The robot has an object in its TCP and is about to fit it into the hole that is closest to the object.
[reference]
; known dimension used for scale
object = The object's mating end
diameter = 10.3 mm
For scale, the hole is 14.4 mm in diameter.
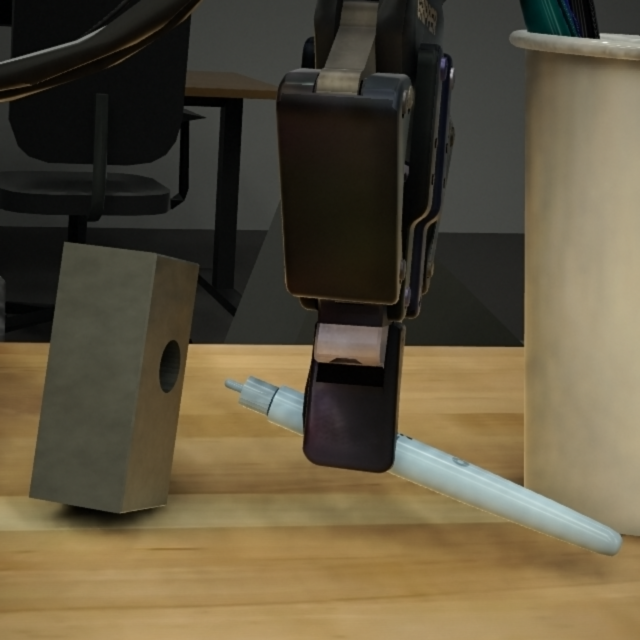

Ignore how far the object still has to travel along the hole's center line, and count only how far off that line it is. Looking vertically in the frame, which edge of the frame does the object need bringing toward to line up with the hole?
The top edge
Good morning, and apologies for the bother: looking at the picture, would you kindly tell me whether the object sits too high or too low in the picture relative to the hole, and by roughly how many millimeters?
Too low, by 2.0 mm
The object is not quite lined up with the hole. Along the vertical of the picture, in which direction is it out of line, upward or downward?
Downward
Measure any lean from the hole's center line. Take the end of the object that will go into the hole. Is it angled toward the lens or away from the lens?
Toward the lens
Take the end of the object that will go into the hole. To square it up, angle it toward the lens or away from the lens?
Away from the lens
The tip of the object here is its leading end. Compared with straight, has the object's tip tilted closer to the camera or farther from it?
Closer to the camera.
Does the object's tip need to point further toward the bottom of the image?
Yes
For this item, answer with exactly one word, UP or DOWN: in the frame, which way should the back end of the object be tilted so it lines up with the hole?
UP
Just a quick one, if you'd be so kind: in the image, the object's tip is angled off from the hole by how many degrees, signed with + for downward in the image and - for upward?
-14°
